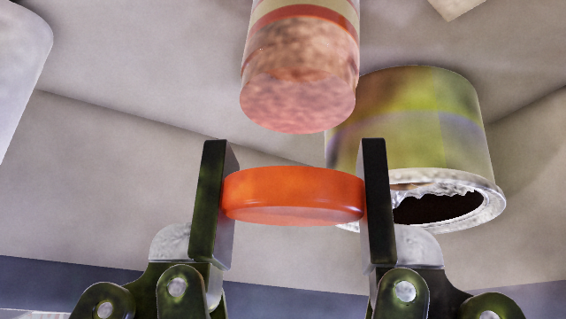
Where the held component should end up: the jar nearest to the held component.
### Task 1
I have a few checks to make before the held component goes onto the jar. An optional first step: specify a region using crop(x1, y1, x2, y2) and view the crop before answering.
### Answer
crop(140, 20, 410, 290)
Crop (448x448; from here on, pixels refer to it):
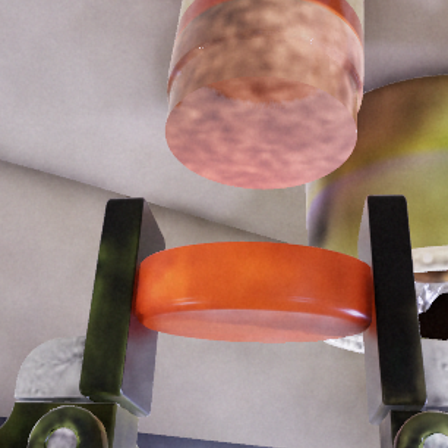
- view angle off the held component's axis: 77°
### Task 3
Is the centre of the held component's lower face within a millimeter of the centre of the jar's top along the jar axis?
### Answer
no
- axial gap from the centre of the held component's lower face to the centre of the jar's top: 29.2 mm
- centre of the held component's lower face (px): (255, 272)
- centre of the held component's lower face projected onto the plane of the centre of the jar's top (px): (261, 141)
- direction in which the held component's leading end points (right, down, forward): [0.03, -0.96, 0.29]
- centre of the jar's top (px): (259, 140)
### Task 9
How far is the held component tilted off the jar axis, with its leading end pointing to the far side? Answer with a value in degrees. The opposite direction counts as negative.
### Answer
-9
